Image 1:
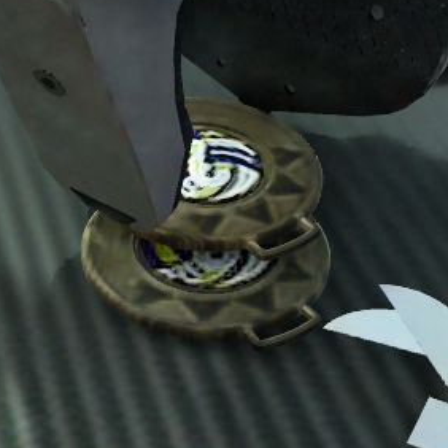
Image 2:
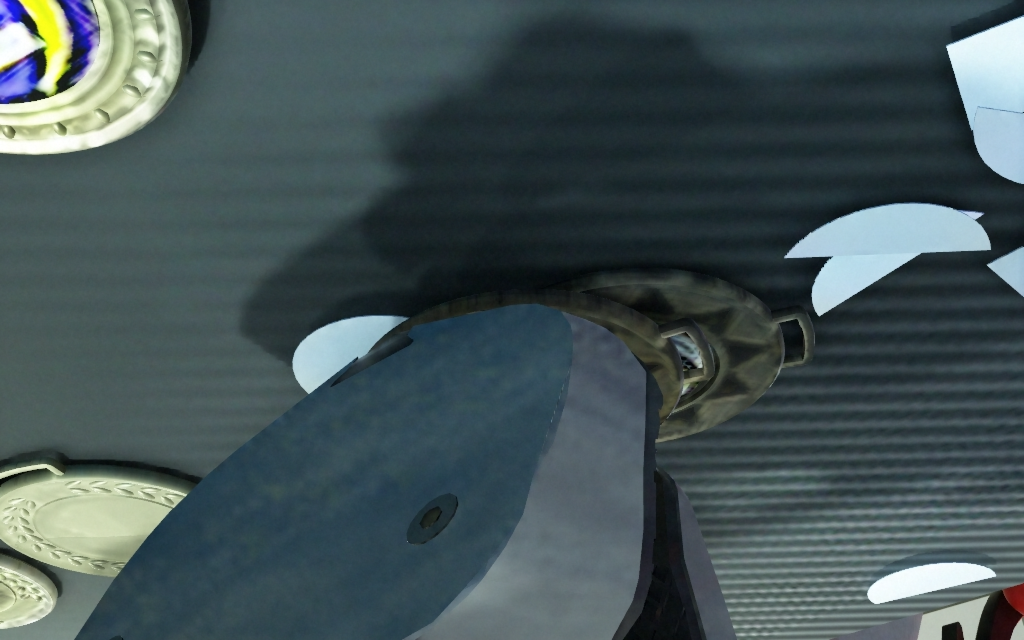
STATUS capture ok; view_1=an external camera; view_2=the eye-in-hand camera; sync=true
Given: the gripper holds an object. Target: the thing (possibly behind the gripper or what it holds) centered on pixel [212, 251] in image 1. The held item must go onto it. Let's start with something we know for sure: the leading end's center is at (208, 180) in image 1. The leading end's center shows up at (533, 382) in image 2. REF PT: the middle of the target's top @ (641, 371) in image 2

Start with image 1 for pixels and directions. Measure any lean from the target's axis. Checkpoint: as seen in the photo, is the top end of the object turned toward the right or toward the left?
right
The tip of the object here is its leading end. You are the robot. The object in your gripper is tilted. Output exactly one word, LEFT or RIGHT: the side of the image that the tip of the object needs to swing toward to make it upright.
RIGHT
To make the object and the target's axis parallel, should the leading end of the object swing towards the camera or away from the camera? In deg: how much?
Towards, 1 deg
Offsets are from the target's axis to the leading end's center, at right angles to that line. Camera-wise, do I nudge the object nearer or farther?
nearer
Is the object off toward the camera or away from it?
away
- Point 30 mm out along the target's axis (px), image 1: (225, 72)
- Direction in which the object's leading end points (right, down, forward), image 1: [-0.08, 0.69, 0.72]
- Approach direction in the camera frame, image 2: [-0.03, -0.82, 0.57]
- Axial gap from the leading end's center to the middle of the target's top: 3.2 mm
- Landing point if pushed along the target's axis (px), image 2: (532, 359)
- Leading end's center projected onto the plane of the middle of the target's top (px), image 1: (207, 196)
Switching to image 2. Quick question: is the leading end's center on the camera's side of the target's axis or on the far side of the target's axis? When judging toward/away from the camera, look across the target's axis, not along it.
Camera's side
